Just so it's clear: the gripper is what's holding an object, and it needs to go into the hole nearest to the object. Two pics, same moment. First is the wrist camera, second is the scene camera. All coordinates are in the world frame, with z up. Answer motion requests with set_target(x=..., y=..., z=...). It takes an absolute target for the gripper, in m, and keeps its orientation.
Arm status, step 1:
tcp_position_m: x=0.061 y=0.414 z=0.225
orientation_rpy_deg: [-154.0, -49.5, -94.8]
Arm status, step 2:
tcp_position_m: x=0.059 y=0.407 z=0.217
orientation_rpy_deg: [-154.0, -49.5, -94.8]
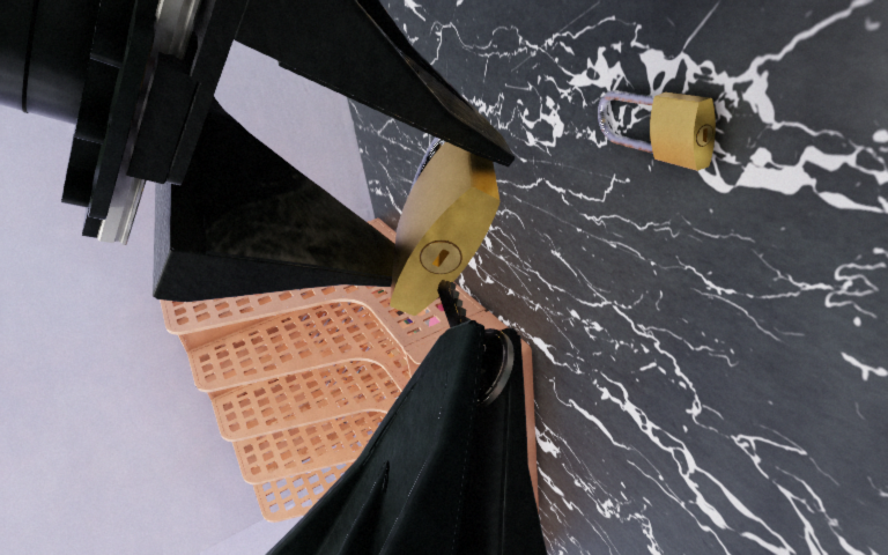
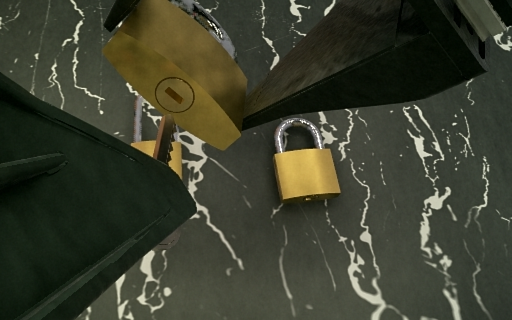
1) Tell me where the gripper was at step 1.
x=0.061 y=0.414 z=0.225
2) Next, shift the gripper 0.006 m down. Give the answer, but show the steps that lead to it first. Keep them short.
Now at x=0.059 y=0.407 z=0.217
Move by x=0.000 y=0.000 z=-0.006
x: 0.059 + 0.000 = 0.059
y: 0.407 + 0.000 = 0.407
z: 0.217 - 0.006 = 0.211
=> set_target(x=0.059, y=0.407, z=0.211)
